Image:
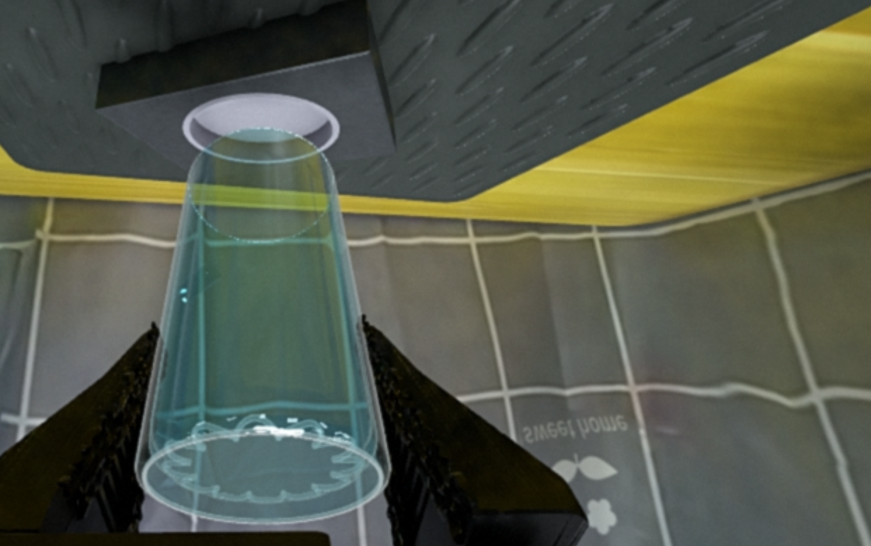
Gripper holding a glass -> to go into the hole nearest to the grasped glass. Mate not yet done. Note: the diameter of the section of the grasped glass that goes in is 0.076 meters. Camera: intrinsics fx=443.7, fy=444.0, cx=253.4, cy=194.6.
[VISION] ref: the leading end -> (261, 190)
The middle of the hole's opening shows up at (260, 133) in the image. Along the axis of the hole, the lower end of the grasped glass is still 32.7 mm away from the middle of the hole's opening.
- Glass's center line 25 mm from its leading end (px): (261, 223)
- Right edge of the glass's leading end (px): (334, 191)
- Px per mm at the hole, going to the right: 1.8
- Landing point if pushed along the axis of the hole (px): (262, 133)
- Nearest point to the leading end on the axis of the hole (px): (259, 191)
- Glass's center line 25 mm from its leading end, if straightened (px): (260, 238)
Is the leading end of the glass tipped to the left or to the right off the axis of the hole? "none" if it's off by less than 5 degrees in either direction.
none
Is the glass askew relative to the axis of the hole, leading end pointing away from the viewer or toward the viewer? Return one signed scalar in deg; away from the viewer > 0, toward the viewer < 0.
33
